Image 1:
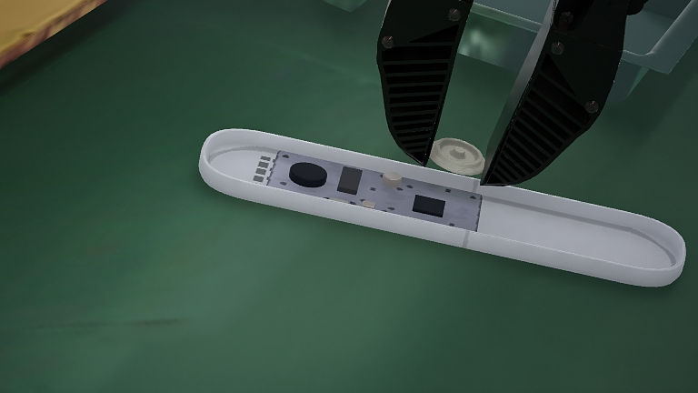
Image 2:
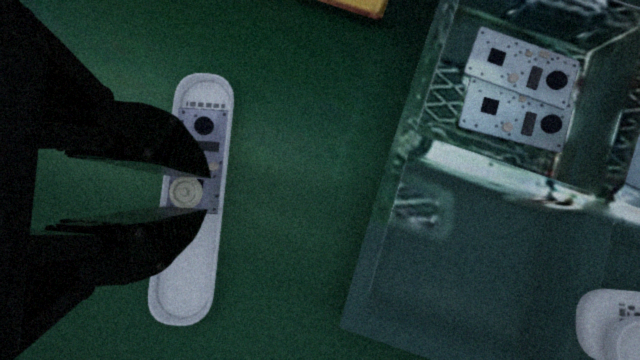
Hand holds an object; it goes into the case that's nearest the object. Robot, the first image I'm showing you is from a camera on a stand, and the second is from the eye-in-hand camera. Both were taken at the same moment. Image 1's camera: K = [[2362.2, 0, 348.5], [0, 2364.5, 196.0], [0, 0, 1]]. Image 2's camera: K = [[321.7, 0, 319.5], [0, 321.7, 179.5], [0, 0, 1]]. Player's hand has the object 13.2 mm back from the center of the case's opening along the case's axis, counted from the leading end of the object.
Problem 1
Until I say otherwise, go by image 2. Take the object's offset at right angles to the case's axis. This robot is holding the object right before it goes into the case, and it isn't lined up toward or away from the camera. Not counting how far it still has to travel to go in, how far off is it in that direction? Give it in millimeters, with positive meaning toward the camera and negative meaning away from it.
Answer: +2.3 mm
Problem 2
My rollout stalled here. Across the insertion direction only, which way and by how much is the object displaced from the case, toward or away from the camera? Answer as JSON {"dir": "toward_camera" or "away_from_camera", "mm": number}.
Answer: {"dir": "toward_camera", "mm": 2.3}
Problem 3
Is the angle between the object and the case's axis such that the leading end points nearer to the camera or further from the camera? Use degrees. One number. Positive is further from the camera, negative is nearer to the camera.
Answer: 0
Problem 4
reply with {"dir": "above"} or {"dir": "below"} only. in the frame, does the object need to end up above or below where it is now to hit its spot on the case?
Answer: {"dir": "above"}
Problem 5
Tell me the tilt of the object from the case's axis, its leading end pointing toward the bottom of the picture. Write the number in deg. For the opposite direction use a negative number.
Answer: -6
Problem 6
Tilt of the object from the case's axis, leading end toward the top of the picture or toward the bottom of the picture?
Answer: Up
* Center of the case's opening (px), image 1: [443, 198]
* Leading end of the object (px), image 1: [456, 159]
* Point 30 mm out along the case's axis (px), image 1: [463, 112]
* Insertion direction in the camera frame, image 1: [-0.18, 0.87, 0.46]
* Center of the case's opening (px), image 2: [192, 192]
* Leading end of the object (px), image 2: [186, 192]
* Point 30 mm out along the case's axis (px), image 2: [169, 186]
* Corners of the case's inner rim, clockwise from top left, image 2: [179, 74], [232, 78], [206, 323], [146, 319]
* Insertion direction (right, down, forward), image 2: [-0.01, 0.14, 0.99]
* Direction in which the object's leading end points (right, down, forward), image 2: [0.02, 0.05, 1.00]
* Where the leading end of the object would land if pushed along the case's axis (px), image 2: [195, 194]
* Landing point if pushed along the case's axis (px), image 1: [447, 196]
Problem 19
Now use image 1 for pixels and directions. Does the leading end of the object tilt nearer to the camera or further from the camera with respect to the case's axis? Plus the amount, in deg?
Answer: 1 degree further
